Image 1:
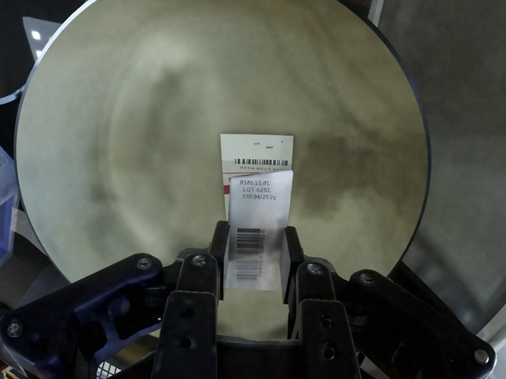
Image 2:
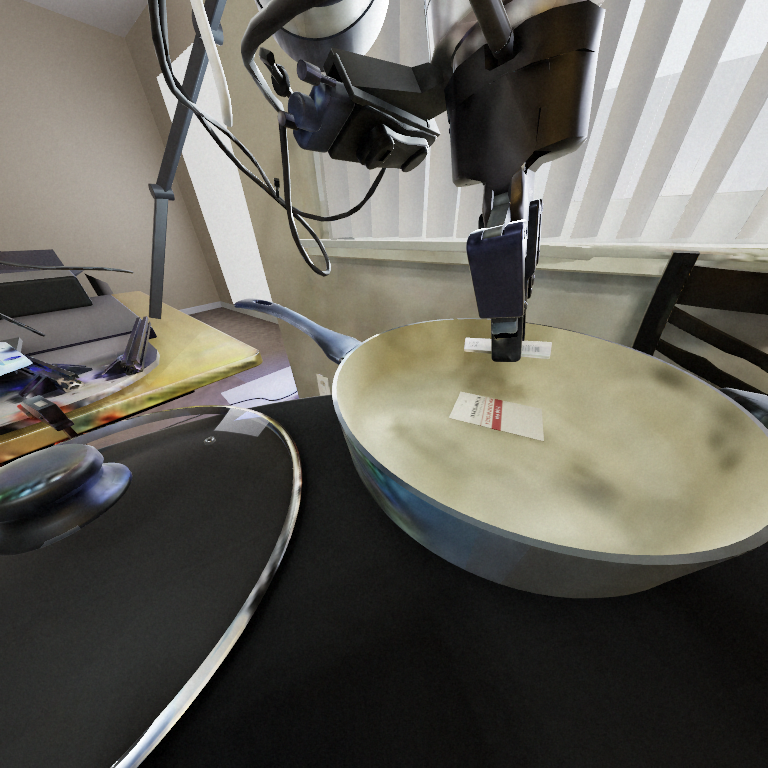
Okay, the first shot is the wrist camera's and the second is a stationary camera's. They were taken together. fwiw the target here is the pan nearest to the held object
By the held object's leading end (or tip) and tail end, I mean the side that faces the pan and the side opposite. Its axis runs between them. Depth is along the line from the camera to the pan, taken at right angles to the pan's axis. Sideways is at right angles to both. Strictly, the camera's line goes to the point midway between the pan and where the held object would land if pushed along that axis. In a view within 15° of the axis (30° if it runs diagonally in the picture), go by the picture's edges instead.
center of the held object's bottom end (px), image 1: (255, 235)
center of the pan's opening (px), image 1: (202, 233)
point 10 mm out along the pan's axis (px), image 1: (199, 245)
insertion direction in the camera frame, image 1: [-0.03, -0.45, 0.89]
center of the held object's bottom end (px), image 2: (503, 348)
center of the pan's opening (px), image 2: (504, 371)
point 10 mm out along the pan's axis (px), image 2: (507, 360)
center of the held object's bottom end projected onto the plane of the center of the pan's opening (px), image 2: (501, 356)
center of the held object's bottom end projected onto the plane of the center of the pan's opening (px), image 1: (254, 227)
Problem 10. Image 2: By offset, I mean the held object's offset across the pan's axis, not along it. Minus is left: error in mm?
-5.0 mm
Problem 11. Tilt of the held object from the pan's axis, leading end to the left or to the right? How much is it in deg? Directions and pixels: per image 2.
6° right
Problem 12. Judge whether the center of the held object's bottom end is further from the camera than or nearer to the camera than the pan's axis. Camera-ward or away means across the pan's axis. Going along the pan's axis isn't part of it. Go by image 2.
further
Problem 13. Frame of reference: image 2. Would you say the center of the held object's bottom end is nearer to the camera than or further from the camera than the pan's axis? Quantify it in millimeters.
28.3 mm further
